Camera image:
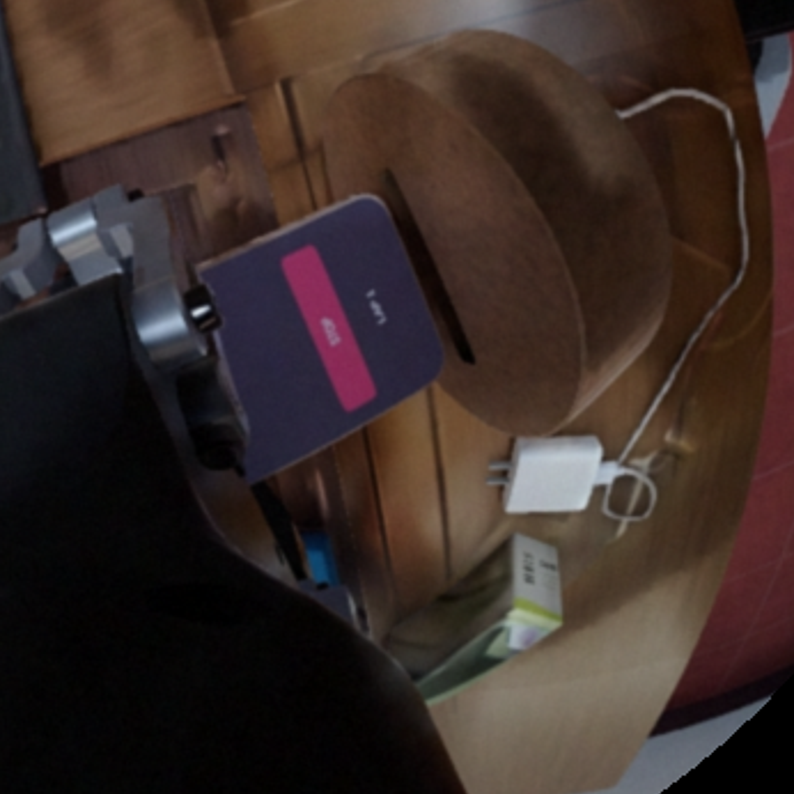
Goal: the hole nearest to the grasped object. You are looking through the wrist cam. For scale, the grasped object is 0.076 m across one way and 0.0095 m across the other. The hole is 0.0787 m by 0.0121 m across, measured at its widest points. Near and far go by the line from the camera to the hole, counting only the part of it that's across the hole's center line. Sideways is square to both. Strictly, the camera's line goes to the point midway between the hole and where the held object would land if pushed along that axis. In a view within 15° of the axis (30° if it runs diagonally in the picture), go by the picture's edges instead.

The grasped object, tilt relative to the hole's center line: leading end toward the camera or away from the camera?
Away

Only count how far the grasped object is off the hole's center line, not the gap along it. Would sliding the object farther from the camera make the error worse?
Yes

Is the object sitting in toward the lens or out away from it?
out

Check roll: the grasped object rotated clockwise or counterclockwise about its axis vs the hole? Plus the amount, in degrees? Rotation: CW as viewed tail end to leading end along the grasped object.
0 degrees
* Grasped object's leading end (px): (415, 279)
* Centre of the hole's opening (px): (429, 270)
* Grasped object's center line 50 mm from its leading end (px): (295, 345)
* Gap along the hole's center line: 0.3 cm
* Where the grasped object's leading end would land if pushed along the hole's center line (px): (421, 275)
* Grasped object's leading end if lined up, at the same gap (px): (422, 274)
